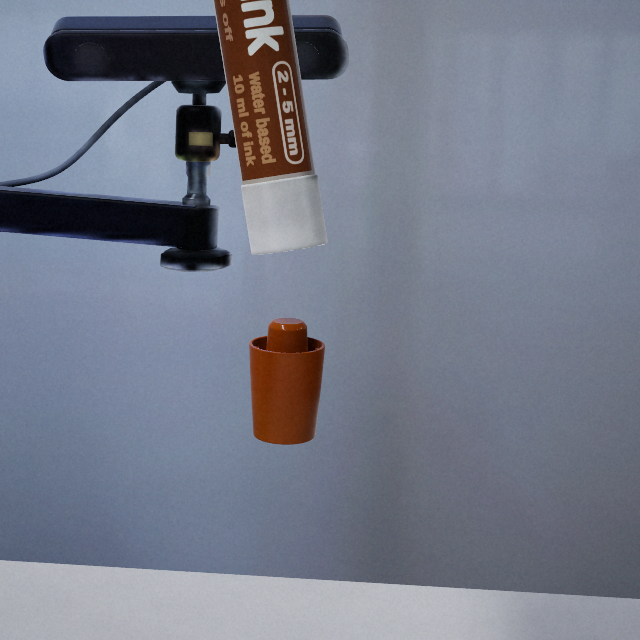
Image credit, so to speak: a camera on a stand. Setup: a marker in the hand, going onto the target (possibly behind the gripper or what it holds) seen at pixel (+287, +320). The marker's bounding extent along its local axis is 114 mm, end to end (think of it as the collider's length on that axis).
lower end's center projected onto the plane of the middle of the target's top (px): (287, 320)
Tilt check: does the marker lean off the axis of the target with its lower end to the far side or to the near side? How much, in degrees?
near side, 6.5°
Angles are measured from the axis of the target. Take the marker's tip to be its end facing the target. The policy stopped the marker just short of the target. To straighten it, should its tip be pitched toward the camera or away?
Its tip should be pitched away from the camera.
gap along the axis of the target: 17.1 mm
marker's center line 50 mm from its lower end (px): (256, 32)
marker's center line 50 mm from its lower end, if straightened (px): (296, 28)
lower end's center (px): (289, 248)
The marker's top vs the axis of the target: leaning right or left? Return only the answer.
left
